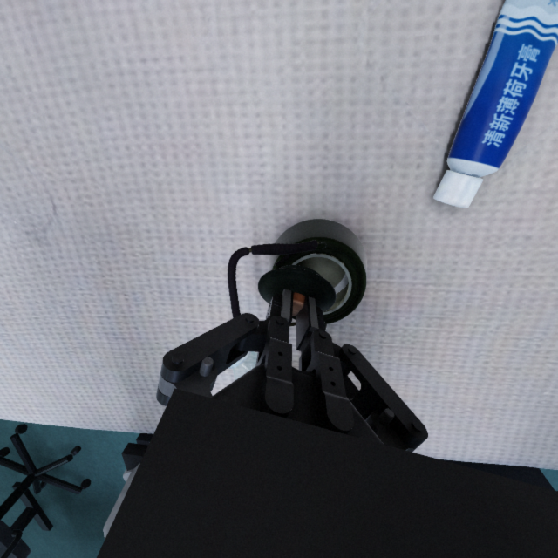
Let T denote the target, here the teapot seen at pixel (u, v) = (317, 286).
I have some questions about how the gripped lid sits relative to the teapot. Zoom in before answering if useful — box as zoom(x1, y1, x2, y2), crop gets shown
zoom(210, 160, 400, 350)
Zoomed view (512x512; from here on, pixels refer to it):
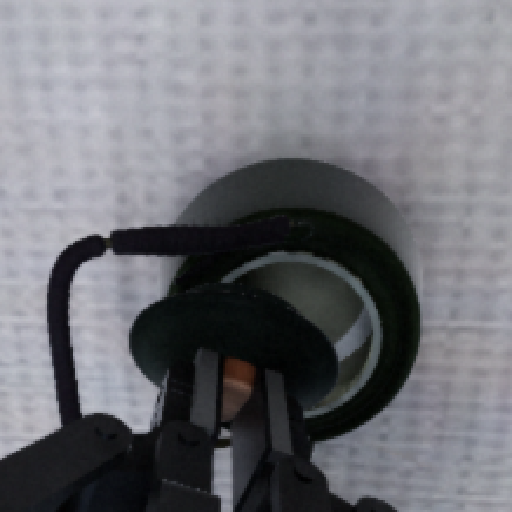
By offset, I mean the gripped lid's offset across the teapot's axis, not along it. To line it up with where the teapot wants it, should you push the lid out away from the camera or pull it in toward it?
Push out
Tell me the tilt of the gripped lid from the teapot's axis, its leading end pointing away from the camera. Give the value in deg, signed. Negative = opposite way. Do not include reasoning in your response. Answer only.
-30
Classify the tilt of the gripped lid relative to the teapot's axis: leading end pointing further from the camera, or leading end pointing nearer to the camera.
nearer
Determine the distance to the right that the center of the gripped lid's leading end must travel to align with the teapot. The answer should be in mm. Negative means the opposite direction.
15.6
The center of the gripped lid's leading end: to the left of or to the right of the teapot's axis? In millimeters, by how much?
15.6 mm left
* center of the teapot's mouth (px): [288, 340]
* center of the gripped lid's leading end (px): [238, 327]
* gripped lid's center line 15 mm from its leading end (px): [229, 369]
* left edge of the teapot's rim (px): [204, 336]
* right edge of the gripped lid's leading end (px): [308, 336]
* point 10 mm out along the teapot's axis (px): [288, 354]
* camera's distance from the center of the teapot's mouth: 24.3 cm
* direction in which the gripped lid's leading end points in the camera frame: [0.20, -0.80, 0.57]
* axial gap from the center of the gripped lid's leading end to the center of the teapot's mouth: 17.2 mm
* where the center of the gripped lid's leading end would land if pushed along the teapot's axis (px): [241, 305]
